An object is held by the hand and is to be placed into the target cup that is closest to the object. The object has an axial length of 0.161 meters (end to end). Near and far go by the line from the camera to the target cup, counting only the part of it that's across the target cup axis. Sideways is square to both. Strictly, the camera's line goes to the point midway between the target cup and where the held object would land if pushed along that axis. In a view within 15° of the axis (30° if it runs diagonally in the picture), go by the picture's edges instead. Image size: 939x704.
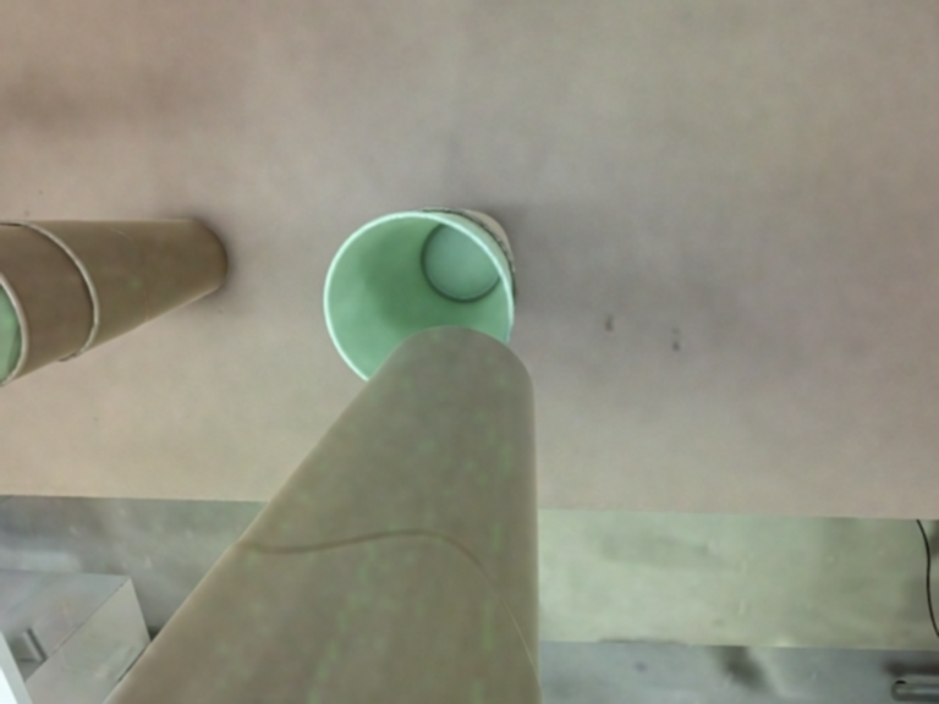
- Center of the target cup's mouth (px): [415, 312]
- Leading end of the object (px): [457, 393]
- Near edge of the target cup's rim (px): [459, 230]
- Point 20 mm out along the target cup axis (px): [405, 324]
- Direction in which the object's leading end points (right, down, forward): [0.17, -0.48, 0.86]
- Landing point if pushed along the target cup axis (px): [464, 373]
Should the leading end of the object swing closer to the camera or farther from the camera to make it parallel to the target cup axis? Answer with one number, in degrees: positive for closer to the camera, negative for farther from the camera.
-10.8
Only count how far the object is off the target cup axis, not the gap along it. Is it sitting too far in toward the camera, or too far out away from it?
Too far out away from it
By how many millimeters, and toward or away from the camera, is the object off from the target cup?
15 mm away from the camera.
